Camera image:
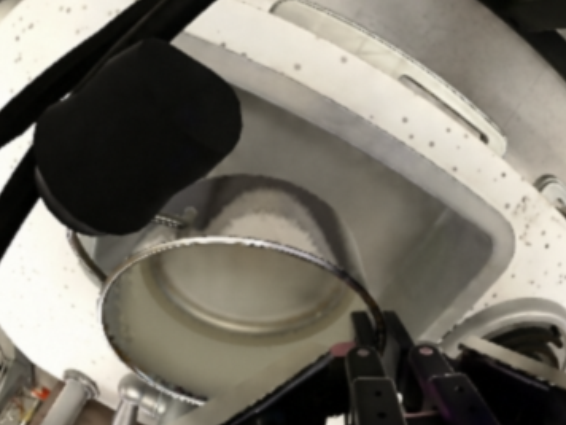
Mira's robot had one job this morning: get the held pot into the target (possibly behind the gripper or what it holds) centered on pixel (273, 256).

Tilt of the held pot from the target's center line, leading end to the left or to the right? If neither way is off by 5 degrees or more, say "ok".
left
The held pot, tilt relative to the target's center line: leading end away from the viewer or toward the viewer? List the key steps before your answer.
If it were straight, the held pot would be seen about 33° from end-on
It's seen about 42° from end-on
Its back end leans 42 - 33 = 9° away from the viewer, so its leading end points toward the viewer
Answer: toward
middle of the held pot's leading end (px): (250, 261)
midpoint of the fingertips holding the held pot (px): (372, 328)
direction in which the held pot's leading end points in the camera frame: [0.03, -0.69, 0.72]
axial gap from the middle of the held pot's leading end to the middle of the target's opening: 12.4 mm
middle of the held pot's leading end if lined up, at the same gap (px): (270, 267)
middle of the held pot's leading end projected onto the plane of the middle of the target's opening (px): (254, 251)
